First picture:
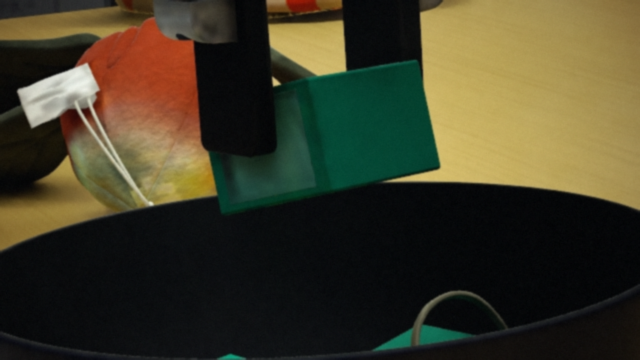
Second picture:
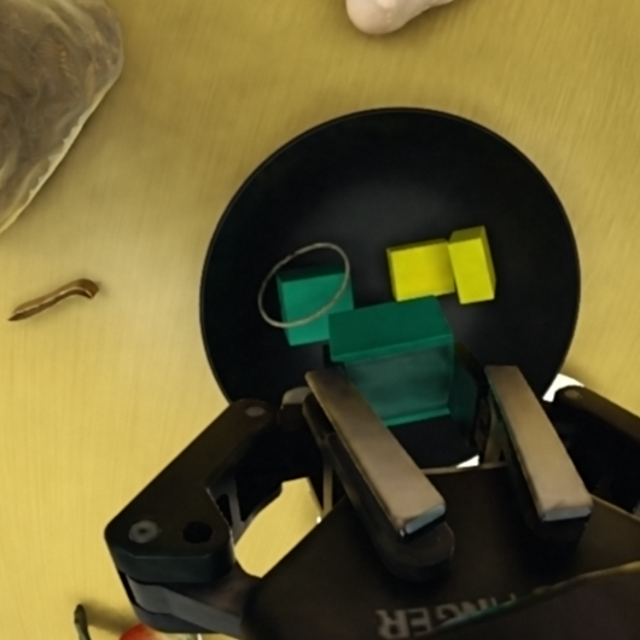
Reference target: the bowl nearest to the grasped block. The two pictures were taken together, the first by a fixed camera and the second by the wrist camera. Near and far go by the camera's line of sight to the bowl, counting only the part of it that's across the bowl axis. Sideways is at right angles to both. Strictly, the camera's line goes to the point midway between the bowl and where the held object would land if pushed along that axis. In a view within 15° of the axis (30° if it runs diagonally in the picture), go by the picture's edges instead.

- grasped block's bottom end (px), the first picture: [332, 192]
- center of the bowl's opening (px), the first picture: [315, 258]
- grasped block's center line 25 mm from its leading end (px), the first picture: [310, 89]
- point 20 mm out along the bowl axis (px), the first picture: [309, 175]
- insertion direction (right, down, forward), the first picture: [0.07, 0.98, 0.20]
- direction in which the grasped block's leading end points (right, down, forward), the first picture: [0.21, 0.98, 0.00]
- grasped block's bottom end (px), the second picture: [387, 342]
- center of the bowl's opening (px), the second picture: [405, 318]
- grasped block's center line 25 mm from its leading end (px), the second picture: [397, 384]
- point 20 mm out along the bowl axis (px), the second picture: [417, 335]
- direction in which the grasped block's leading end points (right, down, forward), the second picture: [0.00, -0.52, 0.86]
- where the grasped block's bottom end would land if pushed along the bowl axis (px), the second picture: [381, 330]
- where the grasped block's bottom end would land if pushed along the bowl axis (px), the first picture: [335, 247]
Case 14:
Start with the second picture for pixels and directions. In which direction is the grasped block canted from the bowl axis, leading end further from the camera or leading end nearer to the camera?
nearer
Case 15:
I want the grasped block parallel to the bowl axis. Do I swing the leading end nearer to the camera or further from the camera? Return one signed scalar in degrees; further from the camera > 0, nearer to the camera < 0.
12
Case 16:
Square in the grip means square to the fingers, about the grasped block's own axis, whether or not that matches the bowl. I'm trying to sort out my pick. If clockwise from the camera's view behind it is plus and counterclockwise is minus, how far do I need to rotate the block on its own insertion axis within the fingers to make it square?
11°
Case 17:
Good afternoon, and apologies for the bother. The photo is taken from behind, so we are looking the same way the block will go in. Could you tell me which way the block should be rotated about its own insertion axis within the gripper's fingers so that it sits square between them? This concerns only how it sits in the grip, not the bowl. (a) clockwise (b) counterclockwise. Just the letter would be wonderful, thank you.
a
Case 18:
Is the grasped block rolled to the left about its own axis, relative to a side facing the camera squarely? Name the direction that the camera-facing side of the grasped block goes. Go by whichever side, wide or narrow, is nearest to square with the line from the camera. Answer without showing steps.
no
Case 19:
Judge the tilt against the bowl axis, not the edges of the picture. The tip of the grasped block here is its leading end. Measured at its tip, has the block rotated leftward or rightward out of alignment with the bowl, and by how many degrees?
Rightward, 8°
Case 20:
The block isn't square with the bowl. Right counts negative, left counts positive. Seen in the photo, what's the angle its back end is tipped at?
8°
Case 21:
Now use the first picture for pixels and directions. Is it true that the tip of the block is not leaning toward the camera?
No
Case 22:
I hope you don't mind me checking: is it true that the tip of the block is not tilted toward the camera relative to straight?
No
